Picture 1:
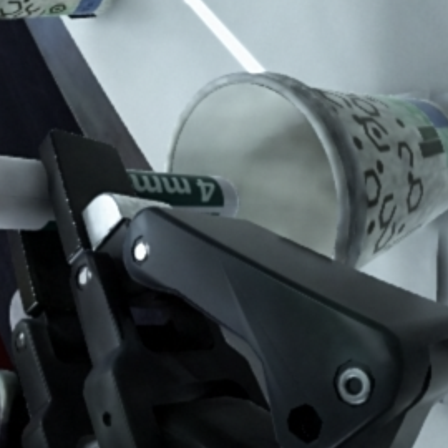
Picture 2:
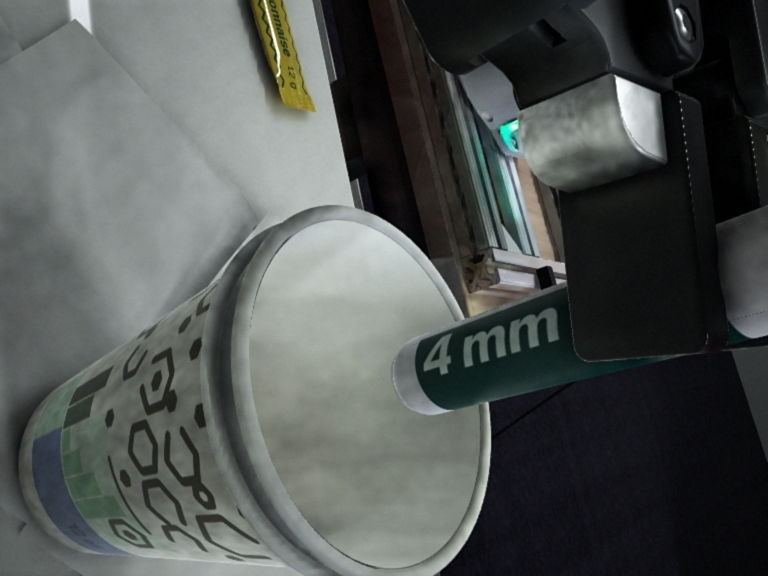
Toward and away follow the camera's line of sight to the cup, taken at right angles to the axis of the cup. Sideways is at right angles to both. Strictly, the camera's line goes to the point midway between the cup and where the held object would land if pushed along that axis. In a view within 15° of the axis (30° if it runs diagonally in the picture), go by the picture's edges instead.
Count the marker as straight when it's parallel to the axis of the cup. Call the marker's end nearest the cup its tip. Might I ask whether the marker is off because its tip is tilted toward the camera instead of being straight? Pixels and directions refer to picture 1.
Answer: No
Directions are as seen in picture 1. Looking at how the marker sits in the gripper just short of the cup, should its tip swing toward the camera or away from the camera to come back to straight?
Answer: Its tip should swing 10° toward the camera.
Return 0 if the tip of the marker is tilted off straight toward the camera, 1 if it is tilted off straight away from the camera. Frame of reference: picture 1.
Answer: 1
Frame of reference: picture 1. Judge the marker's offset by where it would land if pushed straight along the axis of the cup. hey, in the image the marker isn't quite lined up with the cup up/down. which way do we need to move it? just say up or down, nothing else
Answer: down
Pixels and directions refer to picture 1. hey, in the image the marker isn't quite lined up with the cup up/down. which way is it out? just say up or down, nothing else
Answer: up
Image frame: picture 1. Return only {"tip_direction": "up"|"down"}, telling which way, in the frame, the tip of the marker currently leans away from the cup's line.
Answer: {"tip_direction": "down"}
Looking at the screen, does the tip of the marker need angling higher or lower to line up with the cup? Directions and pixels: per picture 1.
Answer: Higher
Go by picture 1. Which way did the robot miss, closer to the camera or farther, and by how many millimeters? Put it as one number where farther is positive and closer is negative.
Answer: +0.7 mm
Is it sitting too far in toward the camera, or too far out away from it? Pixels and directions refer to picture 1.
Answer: Too far out away from it
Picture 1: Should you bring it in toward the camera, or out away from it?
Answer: In toward the camera
